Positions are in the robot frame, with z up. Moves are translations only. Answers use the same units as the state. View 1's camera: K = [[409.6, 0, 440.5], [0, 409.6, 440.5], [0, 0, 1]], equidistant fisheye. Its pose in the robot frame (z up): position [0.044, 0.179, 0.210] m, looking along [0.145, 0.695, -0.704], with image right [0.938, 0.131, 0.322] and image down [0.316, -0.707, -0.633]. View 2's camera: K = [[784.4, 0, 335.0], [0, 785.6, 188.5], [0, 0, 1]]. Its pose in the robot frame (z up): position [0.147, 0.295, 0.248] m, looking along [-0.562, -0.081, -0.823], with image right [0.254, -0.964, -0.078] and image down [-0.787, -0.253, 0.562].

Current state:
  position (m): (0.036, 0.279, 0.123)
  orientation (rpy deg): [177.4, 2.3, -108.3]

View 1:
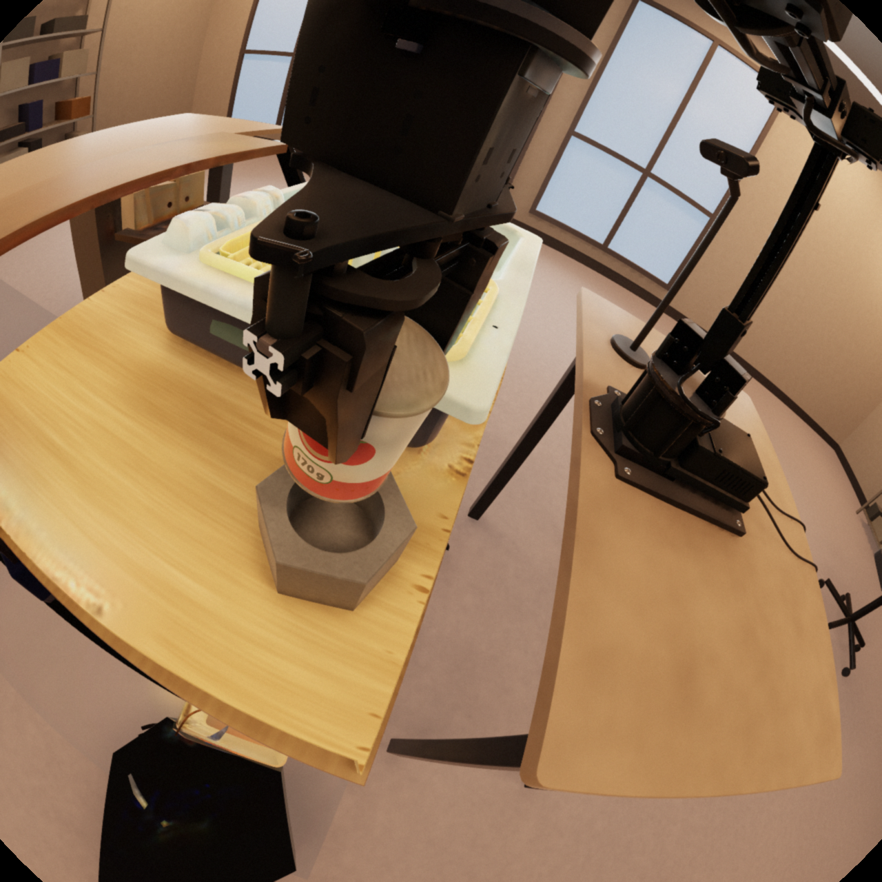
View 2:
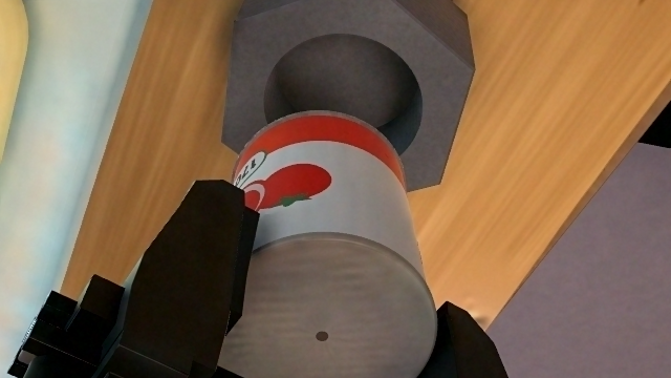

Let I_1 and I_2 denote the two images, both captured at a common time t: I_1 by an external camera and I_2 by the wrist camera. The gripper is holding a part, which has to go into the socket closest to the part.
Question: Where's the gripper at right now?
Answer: (0.036, 0.279, 0.123)

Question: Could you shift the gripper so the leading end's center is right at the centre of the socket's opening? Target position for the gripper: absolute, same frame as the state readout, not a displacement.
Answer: (0.041, 0.277, 0.086)

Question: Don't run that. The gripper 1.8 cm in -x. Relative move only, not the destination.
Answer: (-0.018, 0.000, 0.000)

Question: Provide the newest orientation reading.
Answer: [177.4, 2.3, -108.3]
